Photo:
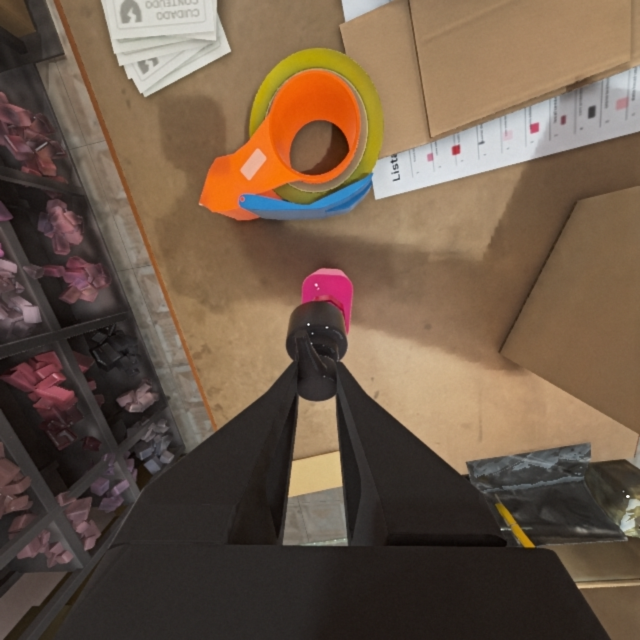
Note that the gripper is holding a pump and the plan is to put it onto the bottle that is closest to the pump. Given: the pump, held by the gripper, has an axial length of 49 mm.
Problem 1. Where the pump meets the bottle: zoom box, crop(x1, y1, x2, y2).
crop(230, 250, 370, 390)
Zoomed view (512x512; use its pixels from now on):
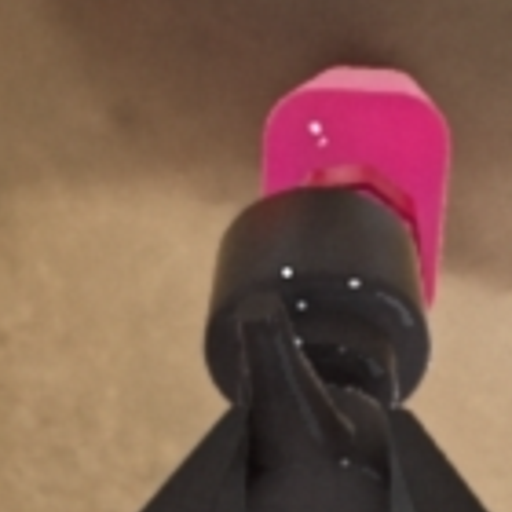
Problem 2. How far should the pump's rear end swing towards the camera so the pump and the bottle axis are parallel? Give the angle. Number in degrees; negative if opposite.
20
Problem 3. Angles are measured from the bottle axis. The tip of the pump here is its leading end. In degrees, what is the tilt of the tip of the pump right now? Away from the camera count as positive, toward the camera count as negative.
-20°
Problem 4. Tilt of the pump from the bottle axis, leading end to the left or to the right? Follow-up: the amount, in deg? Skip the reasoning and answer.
8° left
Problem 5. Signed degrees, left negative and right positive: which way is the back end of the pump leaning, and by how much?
+8°
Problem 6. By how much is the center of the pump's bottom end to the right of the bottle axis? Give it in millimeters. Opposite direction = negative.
-4.5
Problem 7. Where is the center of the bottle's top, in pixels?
(346, 258)
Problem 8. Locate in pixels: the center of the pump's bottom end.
(317, 271)
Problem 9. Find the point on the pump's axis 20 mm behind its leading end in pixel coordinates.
(317, 351)
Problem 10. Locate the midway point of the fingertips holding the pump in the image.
(319, 441)
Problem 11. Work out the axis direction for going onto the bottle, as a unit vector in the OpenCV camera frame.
[0.06, -0.27, 0.96]
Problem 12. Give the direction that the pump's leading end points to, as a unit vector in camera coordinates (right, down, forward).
[-0.02, -0.60, 0.80]
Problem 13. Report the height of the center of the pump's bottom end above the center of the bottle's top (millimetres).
9.1
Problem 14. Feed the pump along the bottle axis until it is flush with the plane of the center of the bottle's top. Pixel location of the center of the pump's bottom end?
(321, 257)
